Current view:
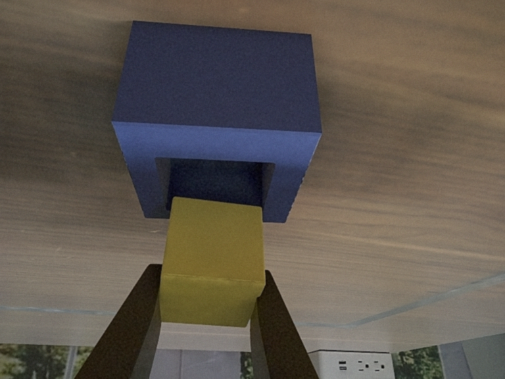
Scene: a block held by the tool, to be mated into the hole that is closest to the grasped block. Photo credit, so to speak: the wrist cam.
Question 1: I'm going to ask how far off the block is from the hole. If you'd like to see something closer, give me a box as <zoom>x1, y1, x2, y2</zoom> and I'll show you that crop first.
<zoom>90, 120, 330, 360</zoom>
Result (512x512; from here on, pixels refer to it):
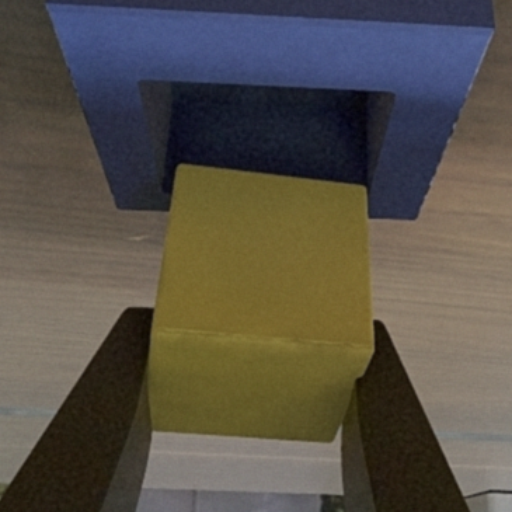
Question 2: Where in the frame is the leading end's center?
[261, 230]
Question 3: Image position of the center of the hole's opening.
[267, 148]
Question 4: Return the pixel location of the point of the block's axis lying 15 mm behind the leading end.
[256, 324]
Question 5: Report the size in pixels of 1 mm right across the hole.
8.2
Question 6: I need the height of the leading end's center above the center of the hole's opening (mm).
3
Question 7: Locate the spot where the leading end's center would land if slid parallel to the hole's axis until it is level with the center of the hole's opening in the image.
[262, 207]
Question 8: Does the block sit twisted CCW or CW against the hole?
It sits twisted 7° CW.
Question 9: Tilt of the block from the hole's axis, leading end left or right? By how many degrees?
0°
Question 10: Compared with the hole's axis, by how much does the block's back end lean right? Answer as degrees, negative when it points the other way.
0
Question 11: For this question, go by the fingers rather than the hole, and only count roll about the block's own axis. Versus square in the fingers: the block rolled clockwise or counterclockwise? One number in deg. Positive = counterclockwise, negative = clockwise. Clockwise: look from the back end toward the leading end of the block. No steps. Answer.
-5
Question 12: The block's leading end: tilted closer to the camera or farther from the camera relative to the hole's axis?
Farther
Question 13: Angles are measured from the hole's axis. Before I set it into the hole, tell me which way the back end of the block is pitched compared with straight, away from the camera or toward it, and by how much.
Toward the camera by 14°
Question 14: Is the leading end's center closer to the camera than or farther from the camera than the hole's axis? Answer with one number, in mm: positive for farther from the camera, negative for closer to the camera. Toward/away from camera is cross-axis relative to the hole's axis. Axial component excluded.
17
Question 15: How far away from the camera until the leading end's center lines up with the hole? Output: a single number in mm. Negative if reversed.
-17
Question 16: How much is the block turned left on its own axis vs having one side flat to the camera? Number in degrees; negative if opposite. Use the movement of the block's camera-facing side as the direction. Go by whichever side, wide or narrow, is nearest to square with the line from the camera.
-5
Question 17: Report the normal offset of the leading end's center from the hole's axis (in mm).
17
